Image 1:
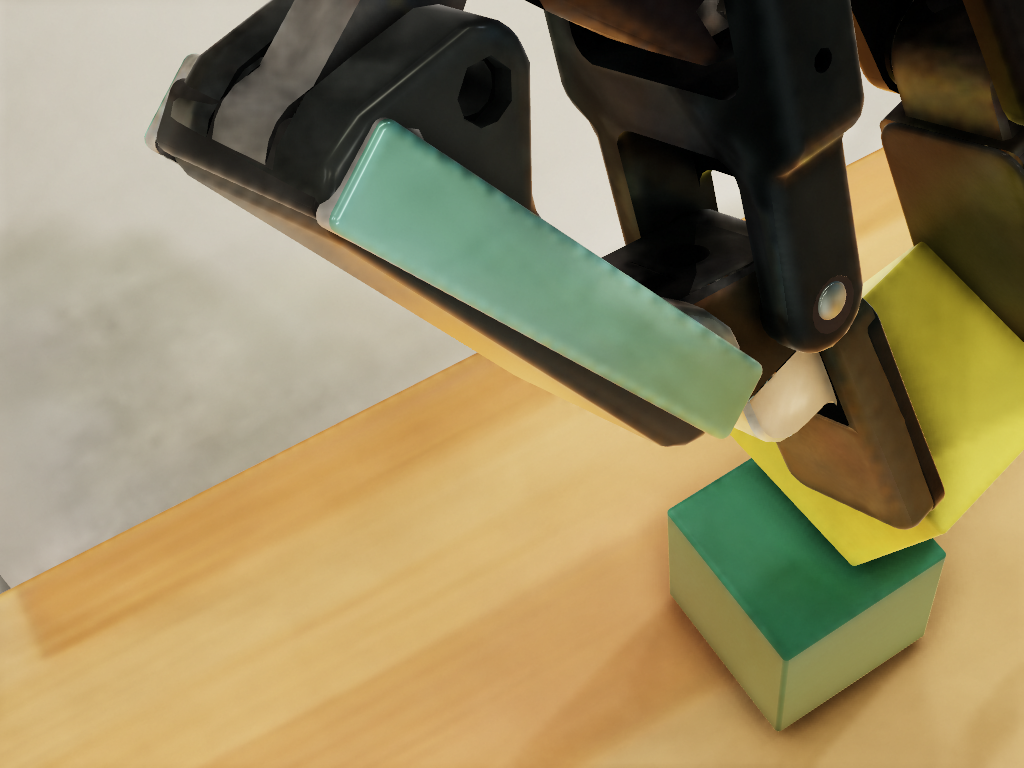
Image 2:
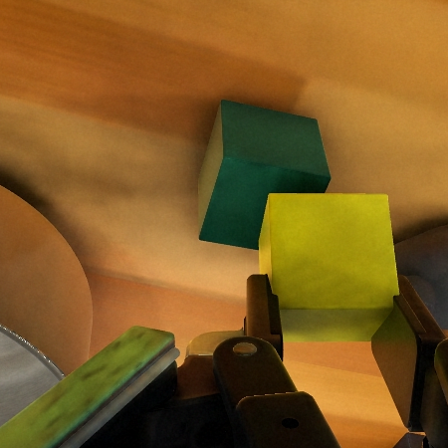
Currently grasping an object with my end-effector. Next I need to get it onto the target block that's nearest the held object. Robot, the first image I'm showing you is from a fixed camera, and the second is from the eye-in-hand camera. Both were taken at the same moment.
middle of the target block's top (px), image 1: (804, 531)
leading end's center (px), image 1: (848, 430)
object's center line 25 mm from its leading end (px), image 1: (923, 388)
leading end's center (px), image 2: (318, 218)
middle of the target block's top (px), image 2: (262, 210)
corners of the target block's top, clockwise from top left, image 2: (223, 156), (333, 177), (297, 258), (197, 241)
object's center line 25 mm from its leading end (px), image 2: (325, 310)
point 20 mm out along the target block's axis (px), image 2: (268, 261)
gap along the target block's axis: 7.5 mm
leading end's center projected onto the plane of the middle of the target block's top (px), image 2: (314, 200)
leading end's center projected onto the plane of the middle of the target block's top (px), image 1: (844, 455)
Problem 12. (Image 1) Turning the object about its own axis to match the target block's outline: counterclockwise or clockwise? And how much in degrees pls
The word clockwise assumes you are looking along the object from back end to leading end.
clockwise, 13°
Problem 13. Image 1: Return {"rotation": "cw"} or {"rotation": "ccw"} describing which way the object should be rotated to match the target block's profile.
{"rotation": "cw"}
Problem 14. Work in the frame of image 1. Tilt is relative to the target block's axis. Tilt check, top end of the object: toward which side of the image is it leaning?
Right
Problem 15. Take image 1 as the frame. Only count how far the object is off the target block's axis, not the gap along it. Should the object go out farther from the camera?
No
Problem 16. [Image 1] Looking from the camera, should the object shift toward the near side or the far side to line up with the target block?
Near side
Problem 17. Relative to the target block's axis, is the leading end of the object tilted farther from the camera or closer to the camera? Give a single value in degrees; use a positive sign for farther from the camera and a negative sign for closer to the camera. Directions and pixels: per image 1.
14
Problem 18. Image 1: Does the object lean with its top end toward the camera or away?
toward
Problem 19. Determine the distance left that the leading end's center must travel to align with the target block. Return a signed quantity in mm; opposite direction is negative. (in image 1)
4.3
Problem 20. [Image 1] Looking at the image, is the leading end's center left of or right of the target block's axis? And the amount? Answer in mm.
right, 4.3 mm
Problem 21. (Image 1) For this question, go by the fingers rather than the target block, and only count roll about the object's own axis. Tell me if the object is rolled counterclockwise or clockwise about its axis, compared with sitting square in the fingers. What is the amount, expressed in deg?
clockwise, 1°
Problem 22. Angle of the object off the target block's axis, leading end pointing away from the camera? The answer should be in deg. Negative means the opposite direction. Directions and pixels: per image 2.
-24
